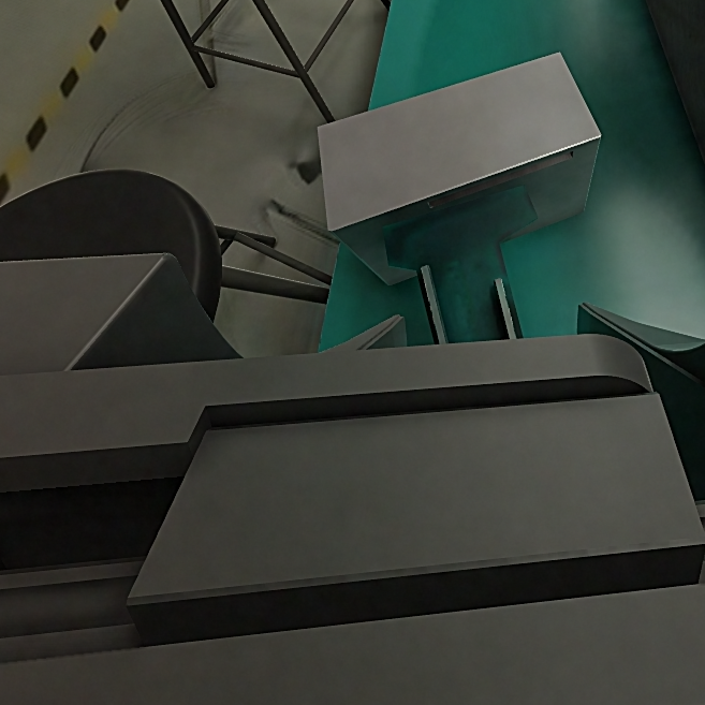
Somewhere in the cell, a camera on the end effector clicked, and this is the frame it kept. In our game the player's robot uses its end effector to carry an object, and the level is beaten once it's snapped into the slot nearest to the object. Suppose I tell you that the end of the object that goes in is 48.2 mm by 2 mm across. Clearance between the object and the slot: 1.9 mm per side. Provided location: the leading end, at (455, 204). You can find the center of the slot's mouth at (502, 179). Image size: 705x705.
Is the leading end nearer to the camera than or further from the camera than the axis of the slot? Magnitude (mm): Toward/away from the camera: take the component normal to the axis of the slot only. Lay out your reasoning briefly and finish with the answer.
Leading end at (455, 204), slot at (502, 179)
Gap along the axis ≈ 3.4 mm
Pushed straight in, it lands at (452, 194)
Its miss has a component of 2.9 px nearer to the camera
Scale that way ≈ 1.12 px/mm
Offset = 2.9 / 1.12 = 2.6 mm
So: Nearer, 2.6 mm

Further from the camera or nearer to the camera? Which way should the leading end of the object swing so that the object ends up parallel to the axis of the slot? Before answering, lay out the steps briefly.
Leading end at (455, 204)
30 mm back along its center line: (480, 302)
If it were straight, that would be at (481, 301)
The difference has a component of 2.0 px further from the camera
At about 0.71 px/mm, that's 2.0 / 0.71 = 2.8 mm
Its tail end leans asin(2.8 / 30) = 5° that way, so its leading end points nearer to the camera
So: Further

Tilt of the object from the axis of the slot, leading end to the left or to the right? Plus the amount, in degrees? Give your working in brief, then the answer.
Leading end at (455, 204)
30 mm back along its center line: (480, 302)
If it were straight, that would be at (481, 301)
The difference has a component of 1.8 px to the left
At about 3.5 px/mm, that's 1.8 / 3.5 = 0.5 mm
Its tail end leans asin(0.5 / 30) = 1° that way, so its leading end points to the right
So: Right, 1°

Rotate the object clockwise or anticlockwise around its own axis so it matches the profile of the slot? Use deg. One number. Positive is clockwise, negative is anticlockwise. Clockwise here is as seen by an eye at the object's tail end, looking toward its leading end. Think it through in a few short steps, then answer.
Across its leading end, its midline runs from (382, 227) to (522, 182)
Matched to the slot, that would run from (383, 228) to (523, 180)
So it's rolled about 3° clockwise
So: -3

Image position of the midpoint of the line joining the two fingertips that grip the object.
(488, 323)

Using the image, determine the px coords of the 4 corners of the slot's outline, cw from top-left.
(427, 202), (573, 151), (572, 157), (430, 208)
